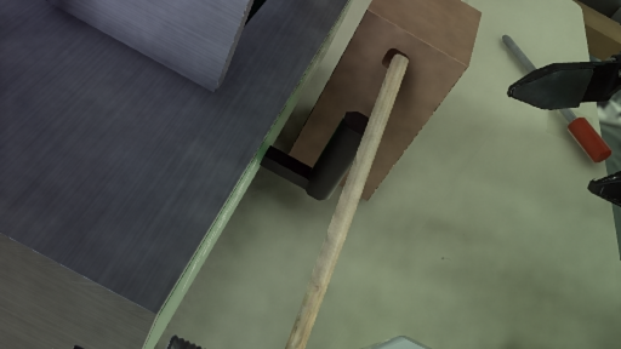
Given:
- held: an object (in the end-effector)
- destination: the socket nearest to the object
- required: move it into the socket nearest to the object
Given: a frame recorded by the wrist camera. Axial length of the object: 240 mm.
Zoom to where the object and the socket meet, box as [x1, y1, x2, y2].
[330, 0, 460, 130]
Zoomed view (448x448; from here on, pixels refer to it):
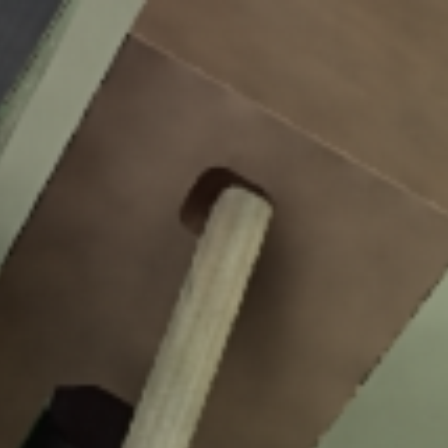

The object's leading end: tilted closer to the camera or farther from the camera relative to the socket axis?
Closer

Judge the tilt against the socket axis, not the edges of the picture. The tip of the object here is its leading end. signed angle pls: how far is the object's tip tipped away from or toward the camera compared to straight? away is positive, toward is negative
-12°

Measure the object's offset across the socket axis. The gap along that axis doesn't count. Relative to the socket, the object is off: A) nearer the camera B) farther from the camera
A

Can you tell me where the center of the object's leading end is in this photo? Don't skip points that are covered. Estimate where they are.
(242, 208)

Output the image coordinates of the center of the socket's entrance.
(226, 210)

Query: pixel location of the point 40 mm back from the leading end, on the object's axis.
(171, 404)

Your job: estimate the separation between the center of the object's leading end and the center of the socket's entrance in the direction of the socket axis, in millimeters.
4 mm

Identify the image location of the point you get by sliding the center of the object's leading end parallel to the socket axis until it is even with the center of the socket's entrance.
(248, 195)

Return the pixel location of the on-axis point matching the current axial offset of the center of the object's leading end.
(220, 223)
